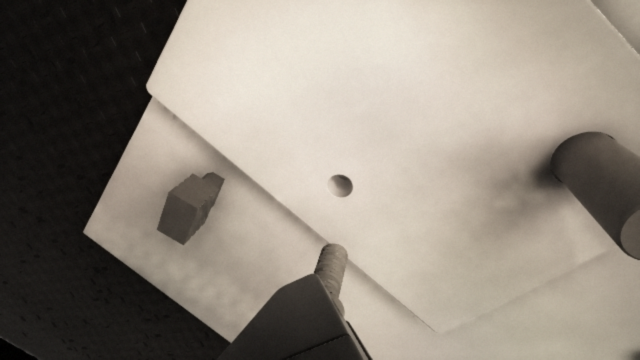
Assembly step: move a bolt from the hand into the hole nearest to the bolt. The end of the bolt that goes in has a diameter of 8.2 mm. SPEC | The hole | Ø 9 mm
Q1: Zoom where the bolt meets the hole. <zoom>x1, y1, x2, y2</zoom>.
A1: <zoom>280, 120, 480, 320</zoom>
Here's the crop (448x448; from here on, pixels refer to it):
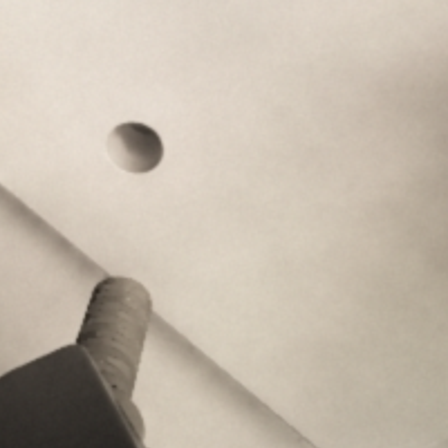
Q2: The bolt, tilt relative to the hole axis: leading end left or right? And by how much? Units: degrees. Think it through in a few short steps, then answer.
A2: Leading end at (122, 300)
10 mm back along its center line: (107, 353)
If it were straight, that would be at (106, 352)
The difference has a component of 1.1 px right
At about 8.22 px/mm, that's 1.1 / 8.22 = 0.1 mm
Its tail end leans asin(0.1 / 10) = 1° that way, so its leading end points left
Final answer: left, 1 deg
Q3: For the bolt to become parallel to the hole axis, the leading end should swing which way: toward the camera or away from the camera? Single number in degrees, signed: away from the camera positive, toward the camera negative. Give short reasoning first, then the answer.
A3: Leading end at (122, 300)
10 mm back along its center line: (107, 353)
If it were straight, that would be at (106, 352)
The difference has a component of 0.4 px away from the camera
At about 6.02 px/mm, that's 0.4 / 6.02 = 0.1 mm
Its tail end leans asin(0.1 / 10) = 1° that way, so its leading end points toward the camera
Final answer: 1
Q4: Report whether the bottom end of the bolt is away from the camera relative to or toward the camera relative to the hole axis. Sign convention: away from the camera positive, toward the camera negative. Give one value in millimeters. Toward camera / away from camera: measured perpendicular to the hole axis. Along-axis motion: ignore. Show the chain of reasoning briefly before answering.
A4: Leading end at (122, 300), hole at (134, 148)
Gap along the axis ≈ 25.2 mm
Pushed straight in, it lands at (152, 202)
Its miss has a component of 44.7 px away from the camera
Scale that way ≈ 5.32 px/mm
Offset = 44.7 / 5.32 = 8.4 mm
Final answer: 8.4
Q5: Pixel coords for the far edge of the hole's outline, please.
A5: (126, 171)
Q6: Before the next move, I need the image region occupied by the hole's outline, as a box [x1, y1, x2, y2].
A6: [106, 123, 161, 173]
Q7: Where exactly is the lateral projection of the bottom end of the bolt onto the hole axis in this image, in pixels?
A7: (98, 238)
